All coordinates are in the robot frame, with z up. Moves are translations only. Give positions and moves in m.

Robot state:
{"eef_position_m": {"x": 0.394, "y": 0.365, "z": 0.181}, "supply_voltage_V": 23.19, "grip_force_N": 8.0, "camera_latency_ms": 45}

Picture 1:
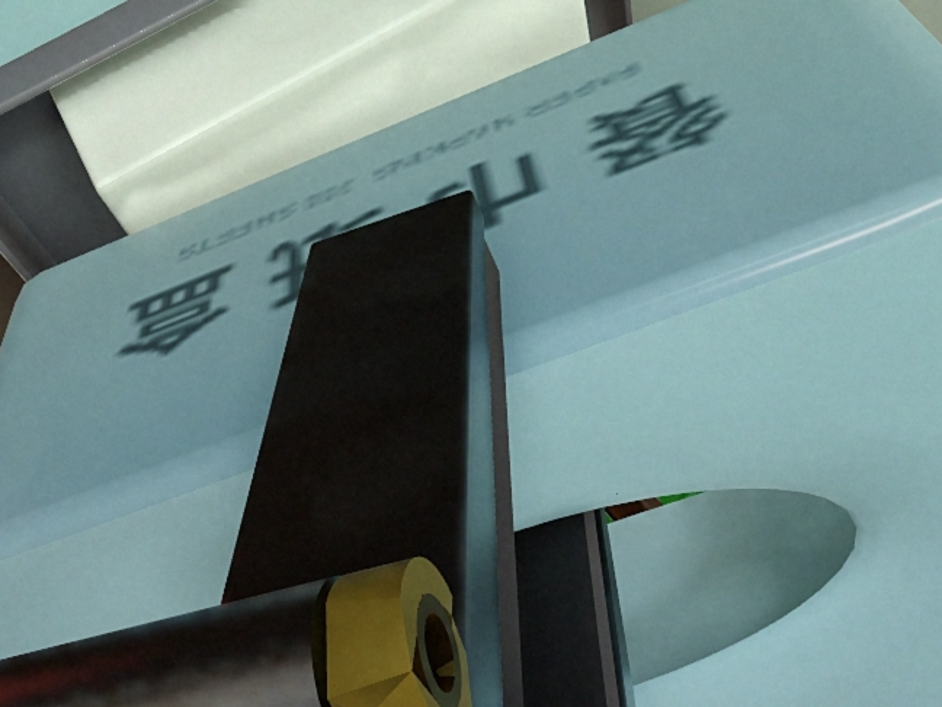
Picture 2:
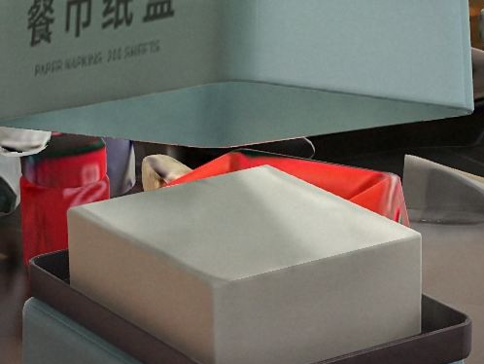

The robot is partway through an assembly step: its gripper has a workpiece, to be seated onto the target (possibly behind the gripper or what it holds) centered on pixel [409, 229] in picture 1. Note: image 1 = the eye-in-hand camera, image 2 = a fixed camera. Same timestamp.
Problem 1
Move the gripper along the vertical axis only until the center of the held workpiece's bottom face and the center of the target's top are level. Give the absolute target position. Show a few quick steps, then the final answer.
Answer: Now at {"x": 0.394, "y": 0.365, "z": 0.181}
Move by {"x": 0.000, "y": 0.000, "z": -0.040}
x: 0.394 + 0.000 = 0.394
y: 0.365 + 0.000 = 0.365
z: 0.181 - 0.040 = 0.141
So: {"x": 0.394, "y": 0.365, "z": 0.141}
